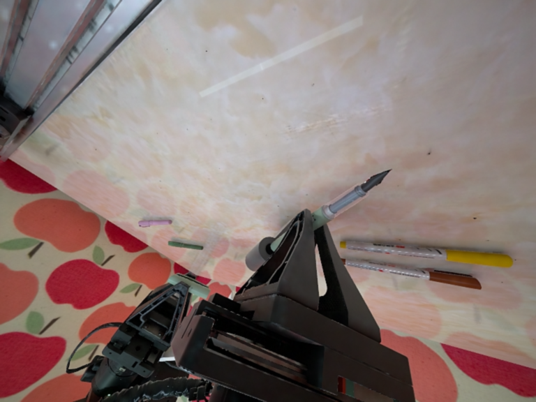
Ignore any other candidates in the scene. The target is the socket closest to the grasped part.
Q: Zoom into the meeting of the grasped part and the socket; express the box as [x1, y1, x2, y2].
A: [220, 190, 320, 290]
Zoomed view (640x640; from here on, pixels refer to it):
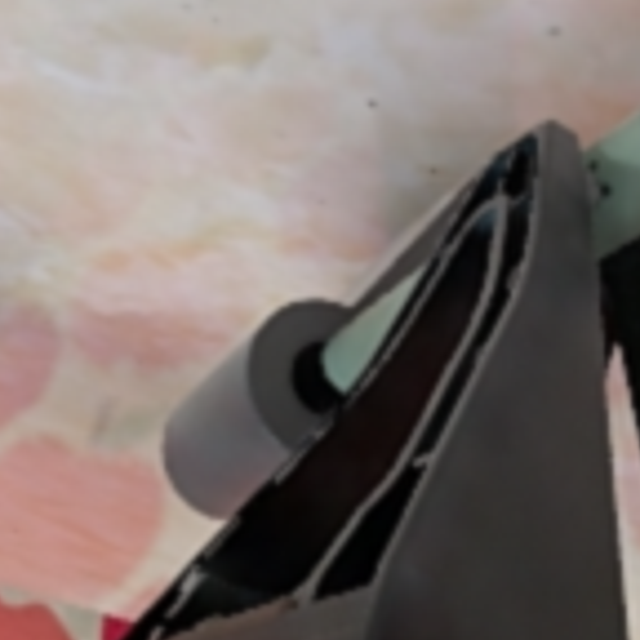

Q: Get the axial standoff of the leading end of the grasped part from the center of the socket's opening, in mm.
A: 2 mm

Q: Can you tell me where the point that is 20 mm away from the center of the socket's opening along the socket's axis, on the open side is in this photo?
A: (376, 343)

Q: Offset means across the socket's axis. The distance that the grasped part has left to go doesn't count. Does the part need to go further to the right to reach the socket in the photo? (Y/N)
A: N

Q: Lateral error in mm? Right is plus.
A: 3 mm

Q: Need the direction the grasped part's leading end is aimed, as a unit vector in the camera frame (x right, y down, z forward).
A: [-0.44, 0.50, 0.74]

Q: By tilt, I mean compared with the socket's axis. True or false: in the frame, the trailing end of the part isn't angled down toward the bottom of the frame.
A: True

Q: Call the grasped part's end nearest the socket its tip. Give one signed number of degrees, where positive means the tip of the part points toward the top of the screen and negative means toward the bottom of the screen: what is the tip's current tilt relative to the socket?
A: -3

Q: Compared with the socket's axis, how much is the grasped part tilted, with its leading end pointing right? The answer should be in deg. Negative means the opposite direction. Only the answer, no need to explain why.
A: -6

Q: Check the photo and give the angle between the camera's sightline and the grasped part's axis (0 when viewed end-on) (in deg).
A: 34 degrees

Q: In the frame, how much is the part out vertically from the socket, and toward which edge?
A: 2 mm, toward the top edge

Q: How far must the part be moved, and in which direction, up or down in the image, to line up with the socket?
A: 2 mm down

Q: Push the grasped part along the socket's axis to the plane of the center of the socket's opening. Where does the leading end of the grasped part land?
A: (342, 368)

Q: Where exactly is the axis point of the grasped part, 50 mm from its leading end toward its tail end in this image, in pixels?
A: (527, 247)

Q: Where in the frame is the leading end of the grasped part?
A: (346, 366)

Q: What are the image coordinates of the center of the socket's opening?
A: (326, 378)

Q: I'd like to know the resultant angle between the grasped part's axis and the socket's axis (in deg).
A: 6 degrees
